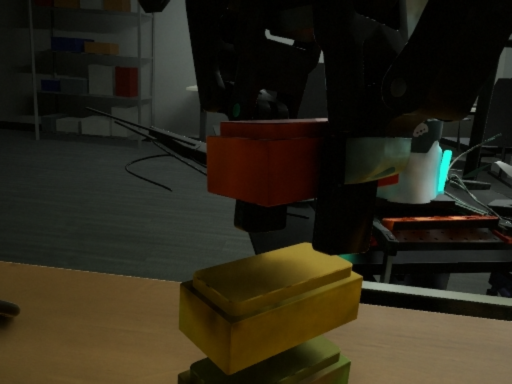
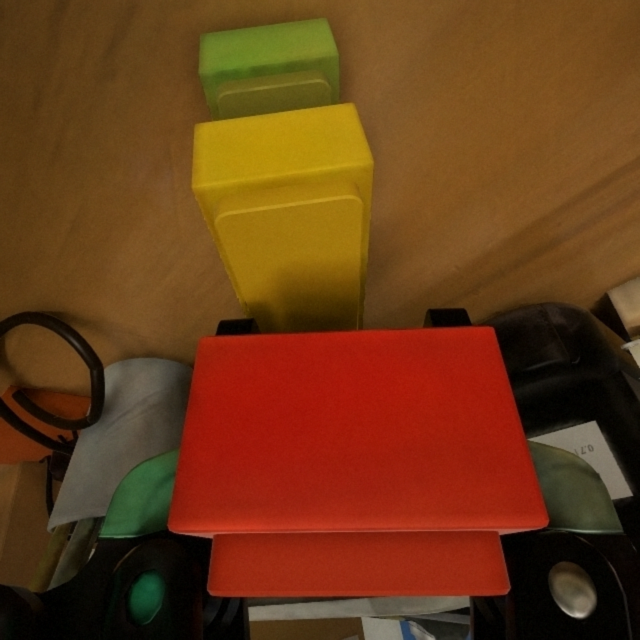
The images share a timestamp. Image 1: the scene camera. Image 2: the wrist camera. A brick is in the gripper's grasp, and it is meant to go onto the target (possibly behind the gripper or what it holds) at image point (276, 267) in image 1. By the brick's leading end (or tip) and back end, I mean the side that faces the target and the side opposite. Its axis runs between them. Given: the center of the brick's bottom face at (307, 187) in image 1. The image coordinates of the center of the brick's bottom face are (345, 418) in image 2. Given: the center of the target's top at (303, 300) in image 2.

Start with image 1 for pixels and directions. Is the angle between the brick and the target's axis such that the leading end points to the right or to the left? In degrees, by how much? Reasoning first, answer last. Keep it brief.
Leading end at (307, 187)
20 mm back along its center line: (307, 130)
If it were straight, that would be at (312, 131)
The difference has a component of 4.9 px to the left
At about 2.92 px/mm, that's 4.9 / 2.92 = 1.7 mm
Its back end leans asin(1.7 / 20) = 5° that way, so its leading end points to the right
=> 5° right

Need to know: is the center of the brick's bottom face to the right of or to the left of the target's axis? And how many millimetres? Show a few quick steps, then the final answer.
Leading end at (307, 187), target at (276, 267)
Gap along the axis ≈ 31.2 mm
Pushed straight on, it lands at (299, 268)
Its miss has a component of 22.5 px to the right
Scale that way ≈ 2.7 px/mm
Offset = 22.5 / 2.7 = 8.3 mm
=> 8.3 mm right

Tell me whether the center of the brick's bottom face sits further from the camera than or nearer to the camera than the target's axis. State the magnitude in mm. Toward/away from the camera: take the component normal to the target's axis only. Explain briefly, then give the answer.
Image 1: leading end at (307, 187), target at (276, 267)
Image 2: leading end at (345, 418), target at (303, 300)
Let g be the gap along the axis, d the offset away from image 1's camera, and s the offset to the right in image 1
s ≈ 8.3 mm
In image 1 it looks 28.9 mm out along the axis: 0.91 g + 0.42 d - 0.01 s = 28.9
In image 2 it looks 21.7 mm out along the axis: 0.82 g - 0.39 d - 0.41 s = 21.7
Solving: g = 31.2 mm, d = 1.3 mm
=> 1.3 mm further
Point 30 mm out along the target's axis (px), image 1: (283, 190)
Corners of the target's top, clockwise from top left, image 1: (188, 271), (307, 240), (356, 264), (233, 305)
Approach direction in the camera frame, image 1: [-0.07, 0.96, 0.28]
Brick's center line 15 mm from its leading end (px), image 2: (349, 513)
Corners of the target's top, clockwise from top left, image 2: (207, 215), (366, 192), (357, 349), (267, 362)
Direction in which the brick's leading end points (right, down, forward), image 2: [-0.01, -0.85, 0.52]
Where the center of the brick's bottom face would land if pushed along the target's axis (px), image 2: (321, 279)
